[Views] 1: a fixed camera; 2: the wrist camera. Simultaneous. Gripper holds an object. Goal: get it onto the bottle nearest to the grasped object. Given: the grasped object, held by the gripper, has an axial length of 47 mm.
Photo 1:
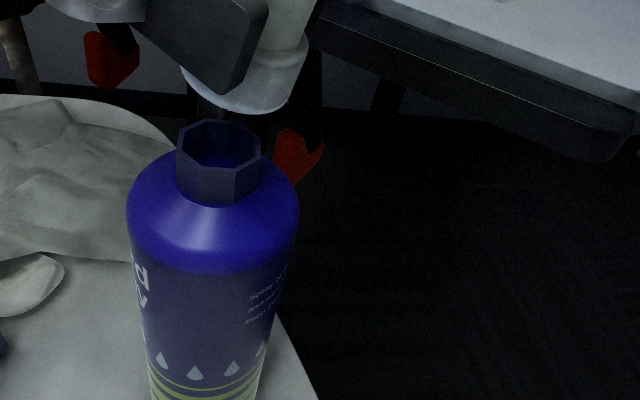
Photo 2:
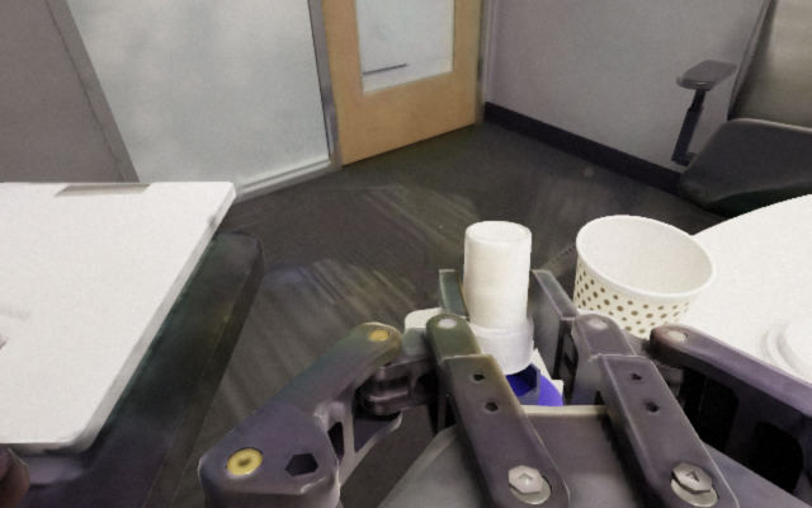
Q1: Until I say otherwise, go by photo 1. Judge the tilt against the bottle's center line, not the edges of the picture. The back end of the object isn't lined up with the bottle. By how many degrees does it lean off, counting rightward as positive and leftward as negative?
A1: +12°
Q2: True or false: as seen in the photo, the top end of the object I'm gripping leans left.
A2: False
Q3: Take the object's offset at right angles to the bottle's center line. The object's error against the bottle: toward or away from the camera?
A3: Away
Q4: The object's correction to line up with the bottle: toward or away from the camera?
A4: Toward
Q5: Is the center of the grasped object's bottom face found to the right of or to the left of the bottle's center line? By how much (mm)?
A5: 3.2 mm right
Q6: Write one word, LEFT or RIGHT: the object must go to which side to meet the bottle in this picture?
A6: LEFT
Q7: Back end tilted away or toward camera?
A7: toward
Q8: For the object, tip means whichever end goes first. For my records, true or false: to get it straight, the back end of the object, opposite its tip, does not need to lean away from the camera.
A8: False
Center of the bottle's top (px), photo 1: (219,143)
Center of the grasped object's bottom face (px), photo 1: (237,74)
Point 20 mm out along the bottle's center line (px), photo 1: (223,77)
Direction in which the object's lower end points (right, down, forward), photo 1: [-0.40, 0.57, 0.72]
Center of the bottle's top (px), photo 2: (511,374)
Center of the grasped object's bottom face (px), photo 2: (491,351)
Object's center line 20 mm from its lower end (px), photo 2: (494,303)
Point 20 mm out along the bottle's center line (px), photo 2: (517,339)
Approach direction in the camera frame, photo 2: [0.03, 0.80, 0.59]
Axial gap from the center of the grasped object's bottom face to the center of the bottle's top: 15.9 mm
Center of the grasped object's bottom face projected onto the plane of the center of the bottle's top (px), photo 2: (488,379)
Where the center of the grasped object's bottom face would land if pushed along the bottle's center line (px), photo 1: (233,124)
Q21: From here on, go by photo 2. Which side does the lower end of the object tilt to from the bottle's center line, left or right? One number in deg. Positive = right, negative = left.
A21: 3
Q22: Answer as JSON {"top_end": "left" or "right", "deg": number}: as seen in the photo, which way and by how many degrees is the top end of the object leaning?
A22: {"top_end": "left", "deg": 3}
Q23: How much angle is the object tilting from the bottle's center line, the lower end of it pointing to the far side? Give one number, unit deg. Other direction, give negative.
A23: -13
